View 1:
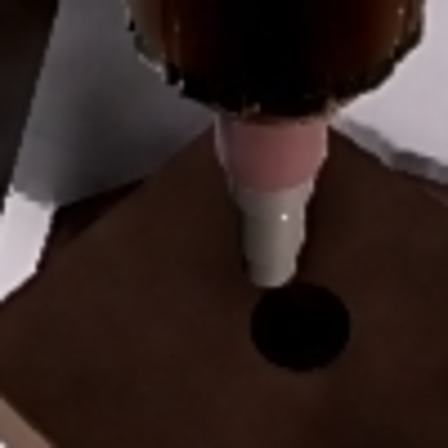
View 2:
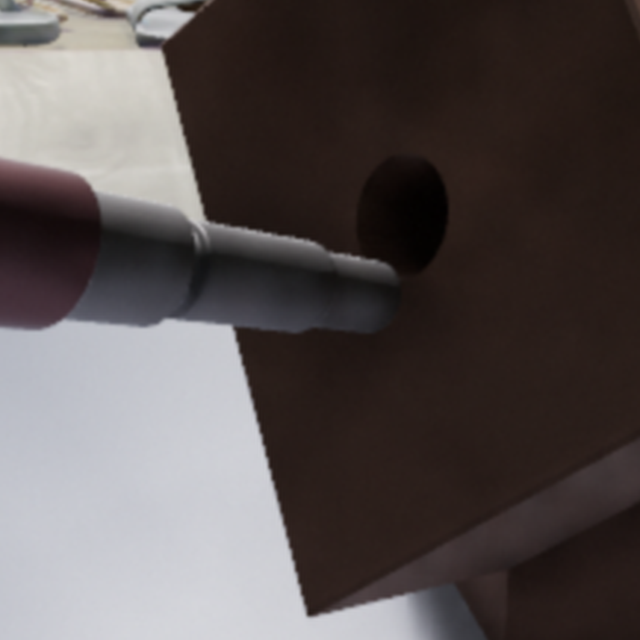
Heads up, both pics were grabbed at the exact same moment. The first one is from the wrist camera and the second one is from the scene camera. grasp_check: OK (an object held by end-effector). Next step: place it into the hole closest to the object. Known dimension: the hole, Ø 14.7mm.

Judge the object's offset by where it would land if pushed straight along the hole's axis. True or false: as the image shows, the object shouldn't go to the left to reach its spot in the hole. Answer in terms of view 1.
True
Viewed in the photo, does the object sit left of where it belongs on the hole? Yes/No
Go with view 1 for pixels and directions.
Yes
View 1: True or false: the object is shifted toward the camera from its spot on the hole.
False
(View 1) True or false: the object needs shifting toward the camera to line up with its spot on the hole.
True
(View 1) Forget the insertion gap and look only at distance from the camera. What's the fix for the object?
Move it toward the camera.
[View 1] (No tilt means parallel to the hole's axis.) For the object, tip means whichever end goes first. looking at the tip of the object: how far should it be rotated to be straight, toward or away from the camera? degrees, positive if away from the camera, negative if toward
-4°
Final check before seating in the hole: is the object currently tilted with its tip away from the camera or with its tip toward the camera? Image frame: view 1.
It is tilted with its tip 4° away from the camera.
